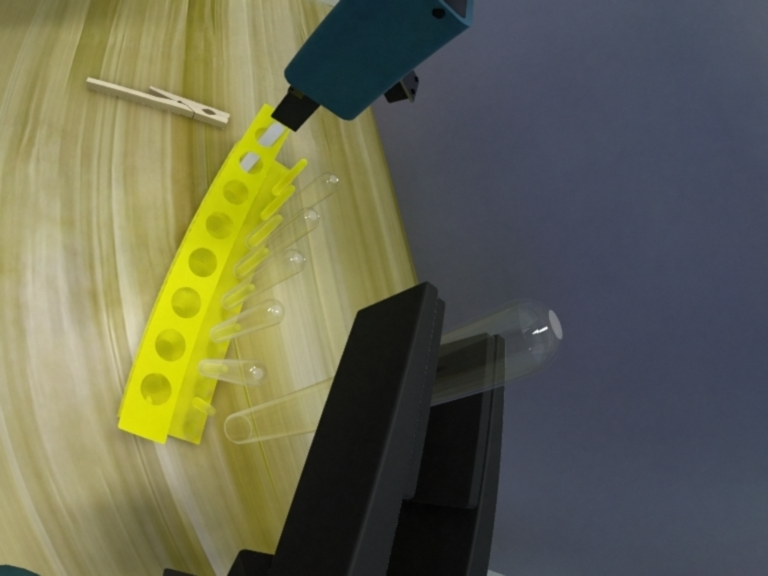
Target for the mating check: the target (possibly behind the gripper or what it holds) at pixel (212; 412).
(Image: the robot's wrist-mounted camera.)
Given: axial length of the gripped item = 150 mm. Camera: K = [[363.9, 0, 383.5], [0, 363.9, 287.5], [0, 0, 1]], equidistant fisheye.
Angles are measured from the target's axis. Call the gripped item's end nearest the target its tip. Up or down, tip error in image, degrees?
Down 13.5°
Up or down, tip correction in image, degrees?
Up 13.5°
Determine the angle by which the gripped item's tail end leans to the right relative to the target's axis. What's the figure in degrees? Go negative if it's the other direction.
5.5
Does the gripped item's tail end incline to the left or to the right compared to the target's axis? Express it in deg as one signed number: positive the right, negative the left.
5.5
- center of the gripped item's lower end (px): [238, 428]
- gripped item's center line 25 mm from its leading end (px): [258, 423]
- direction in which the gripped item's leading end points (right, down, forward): [-0.67, 0.40, 0.62]
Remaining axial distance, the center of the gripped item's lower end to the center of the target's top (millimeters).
Hard to tell from nearly end-on: probably 72 to 100 mm. A side view would help.
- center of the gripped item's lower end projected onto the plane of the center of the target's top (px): [206, 409]
